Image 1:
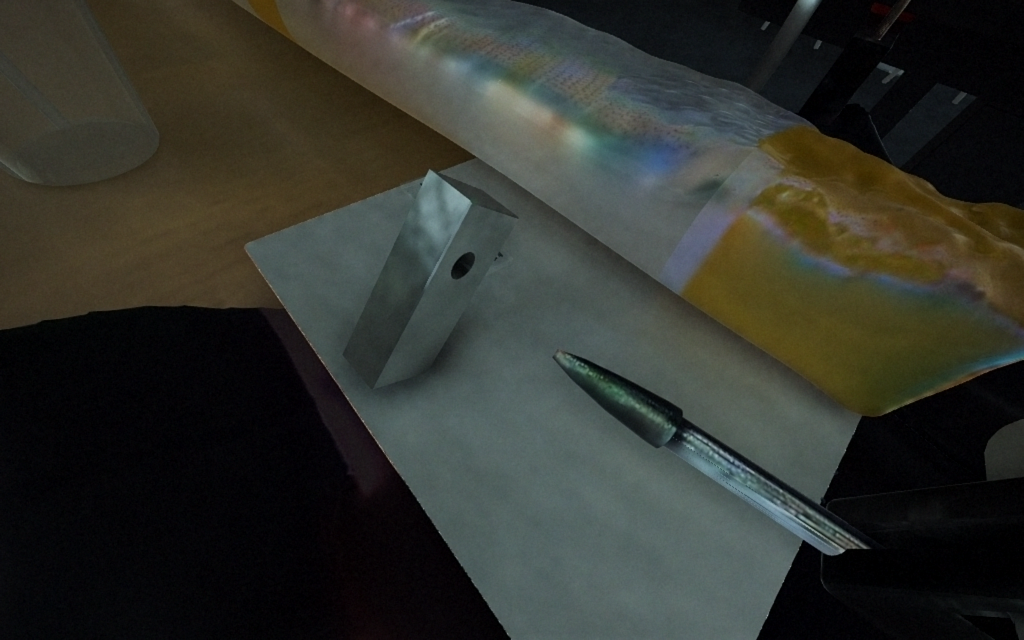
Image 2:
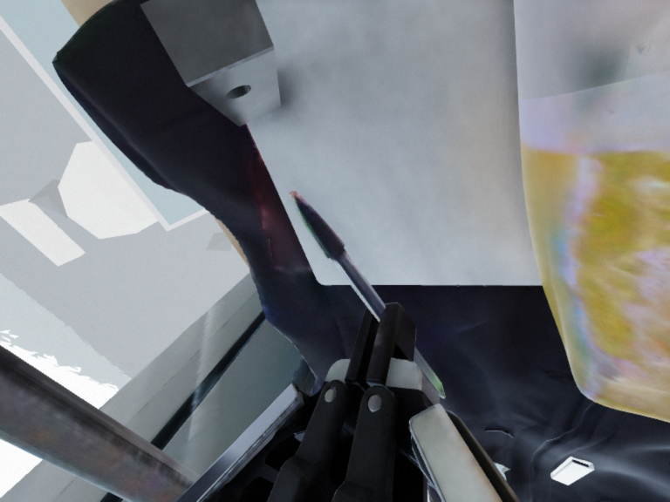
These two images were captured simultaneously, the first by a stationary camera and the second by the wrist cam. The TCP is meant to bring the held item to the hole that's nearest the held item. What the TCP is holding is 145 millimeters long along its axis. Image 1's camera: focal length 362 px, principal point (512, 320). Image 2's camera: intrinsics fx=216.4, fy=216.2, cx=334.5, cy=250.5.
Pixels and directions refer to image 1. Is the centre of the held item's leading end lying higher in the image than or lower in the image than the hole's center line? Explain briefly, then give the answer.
Leading end at (554, 353), hole at (463, 266)
Gap along the axis ≈ 32.5 mm
Pushed straight in, it lands at (462, 271)
Its miss has a component of 4.7 px down in the image
Scale that way ≈ 3.85 px/mm
Offset = 4.7 / 3.85 = 1.2 mm
Answer: Lower
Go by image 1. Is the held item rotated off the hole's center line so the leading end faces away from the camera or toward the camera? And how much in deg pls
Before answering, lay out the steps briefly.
If it were straight, the held item would be seen about 79° from end-on
It's seen about 89° from end-on
Its tail end leans 89 - 79 = 10° away from the camera, so its leading end points toward the camera
Answer: Toward, 10°
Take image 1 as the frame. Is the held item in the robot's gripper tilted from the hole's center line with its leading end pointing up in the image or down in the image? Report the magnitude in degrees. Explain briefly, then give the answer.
Leading end at (554, 353)
50 mm back along its center line: (759, 485)
If it were straight, that would be at (754, 529)
The difference has a component of 38.1 px up in the image
At about 5.07 px/mm, that's 38.1 / 5.07 = 7.5 mm
Its tail end leans asin(7.5 / 50) = 9° that way, so its leading end points down in the image
Answer: Down, 9°
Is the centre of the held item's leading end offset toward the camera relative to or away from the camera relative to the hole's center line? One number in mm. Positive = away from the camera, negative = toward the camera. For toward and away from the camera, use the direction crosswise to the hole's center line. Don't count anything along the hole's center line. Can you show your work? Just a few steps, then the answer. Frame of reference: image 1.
Image 1: leading end at (554, 353), hole at (463, 266)
Image 2: leading end at (291, 191), hole at (239, 92)
Let g be the gap along the axis, d the offset away from image 1's camera, and s the offset downward in image 1
s ≈ 1.2 mm
In image 1 it looks 28.8 mm out along the axis: 0.86 g + 0.51 d = 28.8
In image 2 it looks 1.1 mm across the axis (right is positive): 0.95 d - 0.33 s = 1.1
Solving: g = 32.6 mm, d = 1.6 mm
Answer: 1.6
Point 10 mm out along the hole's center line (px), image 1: (489, 289)
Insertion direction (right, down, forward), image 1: [-0.71, -0.63, 0.33]
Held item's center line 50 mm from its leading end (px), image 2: (362, 285)
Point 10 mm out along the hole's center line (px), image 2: (256, 127)
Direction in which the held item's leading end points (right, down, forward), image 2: [-0.57, -0.75, -0.34]
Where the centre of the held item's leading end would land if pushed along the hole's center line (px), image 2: (243, 92)
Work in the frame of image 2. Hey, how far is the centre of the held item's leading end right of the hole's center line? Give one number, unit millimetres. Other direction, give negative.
1.1
